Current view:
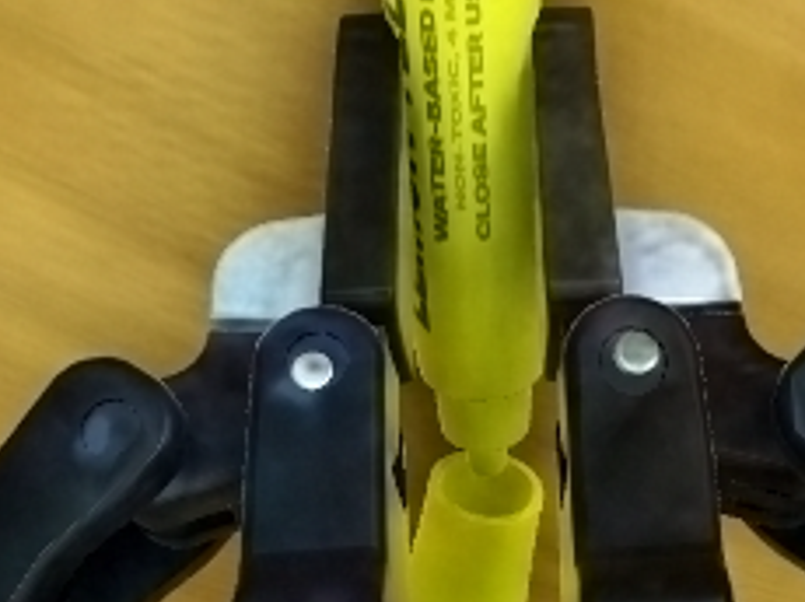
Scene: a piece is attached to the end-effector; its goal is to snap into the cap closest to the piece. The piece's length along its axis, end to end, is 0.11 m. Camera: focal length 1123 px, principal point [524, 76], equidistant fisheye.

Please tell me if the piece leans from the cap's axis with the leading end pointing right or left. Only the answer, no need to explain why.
Right
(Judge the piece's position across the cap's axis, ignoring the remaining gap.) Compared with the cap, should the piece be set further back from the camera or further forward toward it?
Further forward
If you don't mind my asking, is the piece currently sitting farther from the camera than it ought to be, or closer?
farther
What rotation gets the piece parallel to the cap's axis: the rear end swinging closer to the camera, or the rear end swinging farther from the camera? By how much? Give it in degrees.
2.0° farther
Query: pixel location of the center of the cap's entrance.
[486, 485]
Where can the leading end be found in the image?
[488, 475]
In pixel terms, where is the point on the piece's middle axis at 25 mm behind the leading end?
[479, 327]
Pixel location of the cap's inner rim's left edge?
[440, 475]
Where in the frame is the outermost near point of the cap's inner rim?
[480, 515]
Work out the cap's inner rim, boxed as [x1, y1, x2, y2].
[440, 455, 533, 517]
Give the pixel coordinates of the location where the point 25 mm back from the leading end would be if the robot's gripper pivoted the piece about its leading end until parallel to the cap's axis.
[518, 328]
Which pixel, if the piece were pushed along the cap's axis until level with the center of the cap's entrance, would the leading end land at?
[488, 477]
